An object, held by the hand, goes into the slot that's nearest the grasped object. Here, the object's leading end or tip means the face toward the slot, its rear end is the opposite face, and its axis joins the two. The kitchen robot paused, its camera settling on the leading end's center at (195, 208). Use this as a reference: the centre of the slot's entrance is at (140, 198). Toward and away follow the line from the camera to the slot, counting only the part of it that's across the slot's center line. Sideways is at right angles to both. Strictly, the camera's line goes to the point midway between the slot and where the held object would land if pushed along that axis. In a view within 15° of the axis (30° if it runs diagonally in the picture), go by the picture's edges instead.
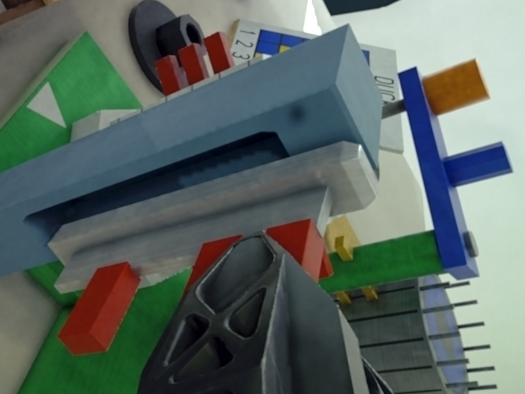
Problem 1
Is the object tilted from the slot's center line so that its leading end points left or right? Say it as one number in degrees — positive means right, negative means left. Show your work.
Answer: Leading end at (195, 208)
30 mm back along its center line: (150, 308)
If it were straight, that would be at (149, 306)
The difference has a component of 1.7 px right
At about 5.3 px/mm, that's 1.7 / 5.3 = 0.3 mm
Its rear end leans asin(0.3 / 30) = 1° that way, so its leading end points left
Final answer: -1

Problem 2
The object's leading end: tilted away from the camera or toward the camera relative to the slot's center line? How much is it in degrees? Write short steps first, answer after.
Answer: Leading end at (195, 208)
30 mm back along its center line: (150, 308)
If it were straight, that would be at (149, 306)
The difference has a component of 1.3 px away from the camera
At about 3.27 px/mm, that's 1.3 / 3.27 = 0.4 mm
Its rear end leans asin(0.4 / 30) = 1° that way, so its leading end points toward the camera
Final answer: 1 degree toward

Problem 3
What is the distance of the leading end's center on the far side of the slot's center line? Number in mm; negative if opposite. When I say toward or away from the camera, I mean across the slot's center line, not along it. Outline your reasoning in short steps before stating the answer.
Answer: Leading end at (195, 208), slot at (140, 198)
Gap along the axis ≈ 7.9 mm
Pushed straight in, it lands at (205, 188)
Its miss has a component of 39.4 px toward the camera
Scale that way ≈ 2.98 px/mm
Offset = 39.4 / 2.98 = 13.2 mm
Final answer: -13.2

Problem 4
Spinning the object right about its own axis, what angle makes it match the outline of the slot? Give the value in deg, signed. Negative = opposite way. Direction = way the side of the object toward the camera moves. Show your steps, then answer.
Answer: Across its leading end, its midline runs from (182, 188) to (208, 227)
Matched to the slot, that would run from (181, 188) to (208, 227)
So it's rolled about 1° right
Final answer: -1
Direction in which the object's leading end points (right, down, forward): [0.29, -0.57, 0.77]
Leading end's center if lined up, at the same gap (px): (129, 217)
